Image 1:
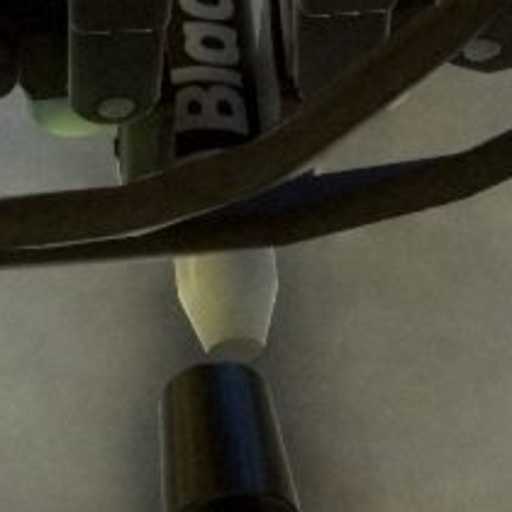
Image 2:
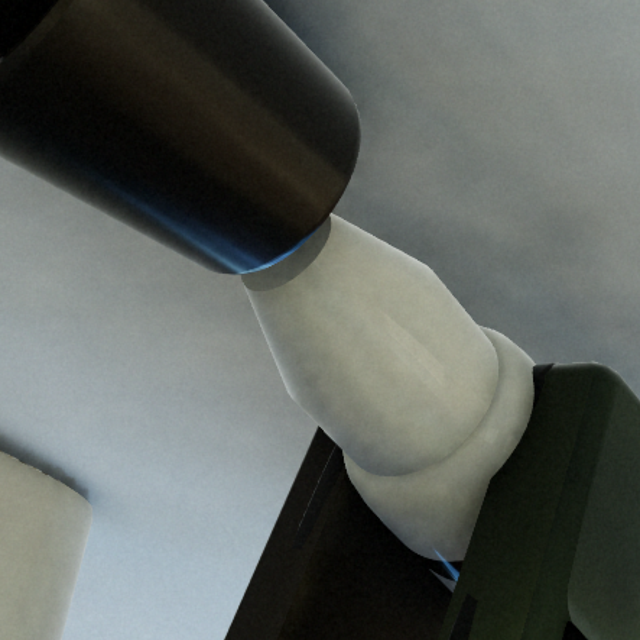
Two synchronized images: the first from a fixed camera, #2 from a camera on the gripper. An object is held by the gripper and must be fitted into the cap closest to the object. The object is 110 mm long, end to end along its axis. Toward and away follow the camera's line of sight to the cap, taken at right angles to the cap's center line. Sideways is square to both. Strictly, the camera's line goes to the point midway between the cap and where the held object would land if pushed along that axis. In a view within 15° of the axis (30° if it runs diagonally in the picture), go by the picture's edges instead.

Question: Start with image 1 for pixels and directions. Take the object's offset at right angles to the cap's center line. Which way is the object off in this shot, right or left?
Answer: It's off to the right.

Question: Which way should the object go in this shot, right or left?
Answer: It should go left.

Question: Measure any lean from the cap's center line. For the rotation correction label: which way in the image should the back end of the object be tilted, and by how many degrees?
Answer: Left, 2°

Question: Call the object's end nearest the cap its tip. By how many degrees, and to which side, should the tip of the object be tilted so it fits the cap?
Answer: 2° to the right

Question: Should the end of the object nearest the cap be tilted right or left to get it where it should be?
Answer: right

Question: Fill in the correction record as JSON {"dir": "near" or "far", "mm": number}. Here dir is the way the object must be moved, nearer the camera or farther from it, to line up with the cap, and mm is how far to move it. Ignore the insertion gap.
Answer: {"dir": "far", "mm": 1.5}

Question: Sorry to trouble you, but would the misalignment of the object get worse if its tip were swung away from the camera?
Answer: Yes
